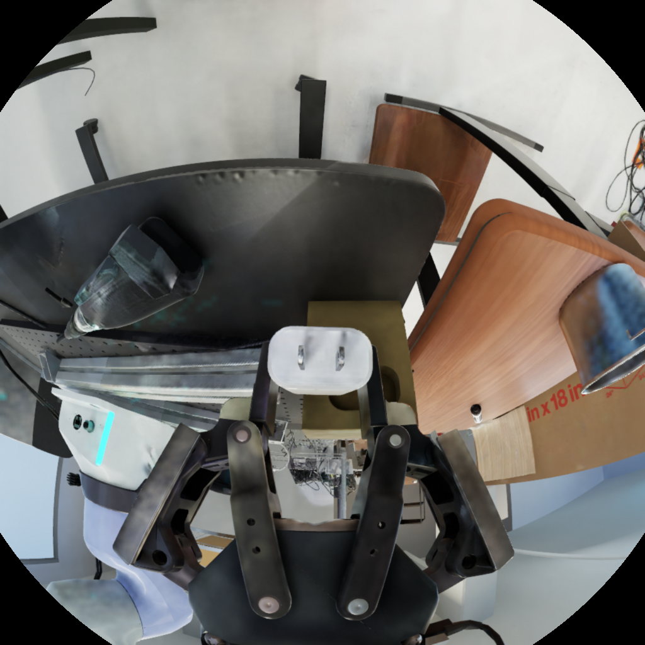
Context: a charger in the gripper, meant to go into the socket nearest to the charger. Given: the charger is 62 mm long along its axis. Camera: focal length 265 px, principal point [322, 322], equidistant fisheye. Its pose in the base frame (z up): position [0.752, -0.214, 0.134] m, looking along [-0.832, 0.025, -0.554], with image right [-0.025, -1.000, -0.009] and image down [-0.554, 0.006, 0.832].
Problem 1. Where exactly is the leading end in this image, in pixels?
[318, 372]

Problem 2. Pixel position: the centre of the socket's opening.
[364, 387]

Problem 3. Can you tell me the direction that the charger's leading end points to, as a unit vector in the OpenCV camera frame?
[-0.03, 0.30, 0.95]

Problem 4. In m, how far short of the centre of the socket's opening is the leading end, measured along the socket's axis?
0.017 m

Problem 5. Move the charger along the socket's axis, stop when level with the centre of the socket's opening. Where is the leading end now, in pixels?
[320, 383]

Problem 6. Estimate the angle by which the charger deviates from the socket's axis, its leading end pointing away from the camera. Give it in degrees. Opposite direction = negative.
15.6

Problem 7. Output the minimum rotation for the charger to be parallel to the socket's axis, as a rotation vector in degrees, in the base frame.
[0, 16, 4]

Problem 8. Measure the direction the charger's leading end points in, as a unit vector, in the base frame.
[-0.96, 0.06, -0.28]

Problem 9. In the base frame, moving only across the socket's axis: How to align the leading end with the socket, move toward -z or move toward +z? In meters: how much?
+z, 0.003 m

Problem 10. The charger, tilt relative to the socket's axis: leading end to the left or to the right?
left

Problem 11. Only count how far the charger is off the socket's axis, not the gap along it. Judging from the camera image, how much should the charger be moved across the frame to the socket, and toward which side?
26 mm toward the right

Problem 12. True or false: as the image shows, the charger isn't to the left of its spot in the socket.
False
